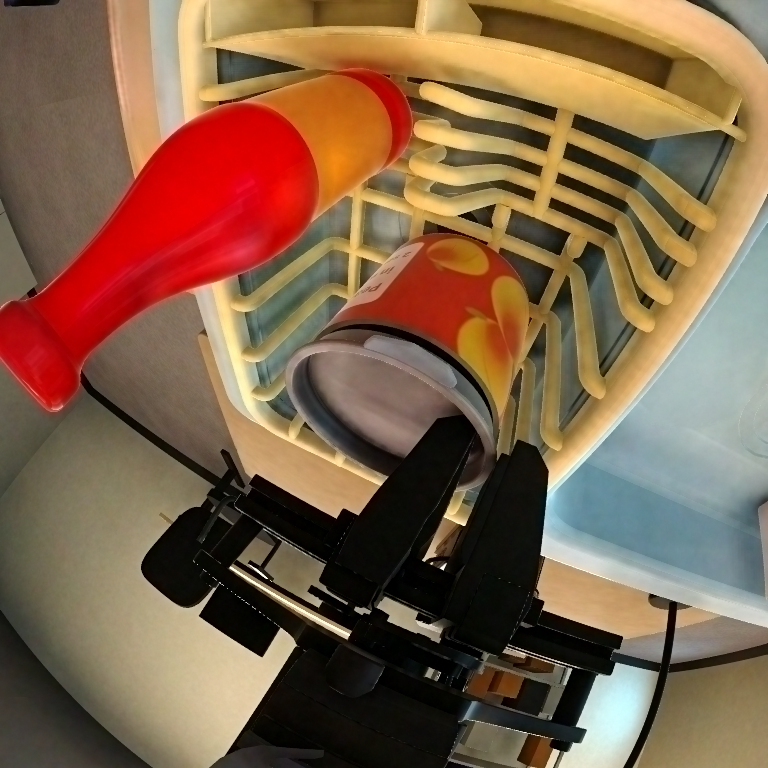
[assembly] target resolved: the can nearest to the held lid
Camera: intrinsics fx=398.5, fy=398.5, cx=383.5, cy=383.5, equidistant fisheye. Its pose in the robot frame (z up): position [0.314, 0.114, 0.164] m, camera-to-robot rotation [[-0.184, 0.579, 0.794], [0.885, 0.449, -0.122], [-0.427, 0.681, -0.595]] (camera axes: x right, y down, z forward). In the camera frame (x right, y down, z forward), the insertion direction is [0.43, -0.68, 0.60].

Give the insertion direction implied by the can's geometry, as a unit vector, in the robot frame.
[0.00, 0.00, -1.00]

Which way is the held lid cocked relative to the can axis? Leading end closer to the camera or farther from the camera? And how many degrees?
closer, 4°

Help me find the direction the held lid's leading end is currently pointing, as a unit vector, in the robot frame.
[-0.06, -0.01, -1.00]

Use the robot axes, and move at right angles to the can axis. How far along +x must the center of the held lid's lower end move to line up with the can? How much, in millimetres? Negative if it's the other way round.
3.8

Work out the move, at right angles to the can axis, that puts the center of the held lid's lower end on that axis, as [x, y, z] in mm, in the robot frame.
[3.8, -0.3, 0.0]

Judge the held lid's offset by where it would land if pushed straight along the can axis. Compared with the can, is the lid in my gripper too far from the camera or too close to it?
It's too close to the camera.

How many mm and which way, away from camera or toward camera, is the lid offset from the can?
3.8 mm toward the camera.

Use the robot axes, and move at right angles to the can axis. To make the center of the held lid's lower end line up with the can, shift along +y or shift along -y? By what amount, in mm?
-y, 0.3 mm
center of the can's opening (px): [397, 403]
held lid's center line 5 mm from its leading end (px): [387, 420]
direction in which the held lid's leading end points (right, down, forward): [0.43, -0.72, 0.55]
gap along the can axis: 4.2 mm
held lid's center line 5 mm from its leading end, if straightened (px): [387, 419]
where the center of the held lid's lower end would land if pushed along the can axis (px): [401, 397]
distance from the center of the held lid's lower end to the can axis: 3.8 mm
